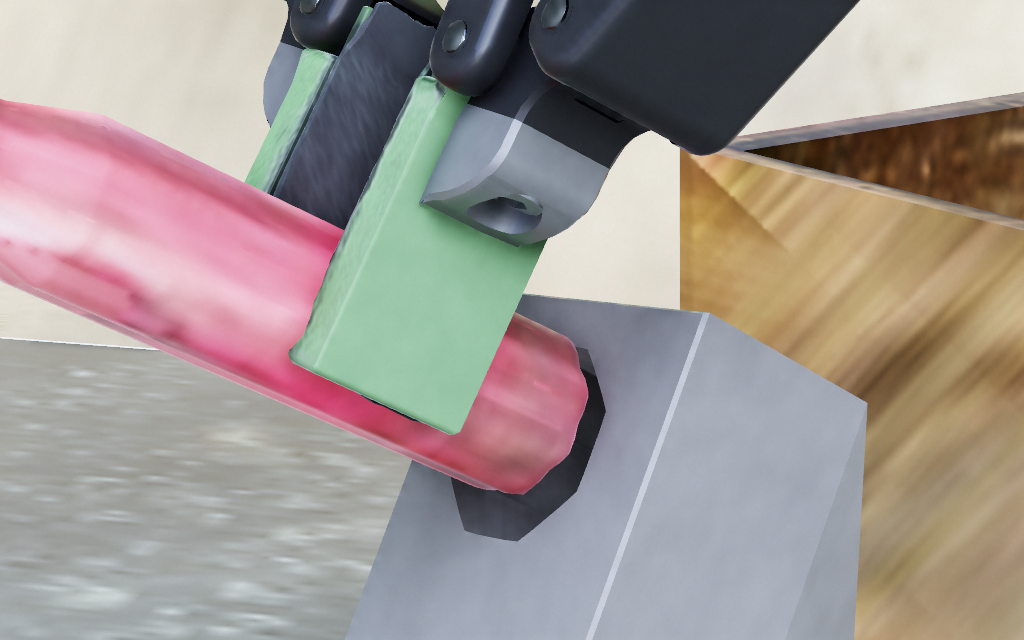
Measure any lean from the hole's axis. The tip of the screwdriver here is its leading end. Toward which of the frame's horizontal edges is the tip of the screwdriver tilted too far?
Toward the top edge

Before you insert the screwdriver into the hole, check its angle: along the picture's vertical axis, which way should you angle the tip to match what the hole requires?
Down

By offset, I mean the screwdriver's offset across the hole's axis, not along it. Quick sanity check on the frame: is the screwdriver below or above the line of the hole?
Above

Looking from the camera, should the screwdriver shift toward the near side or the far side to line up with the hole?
Far side
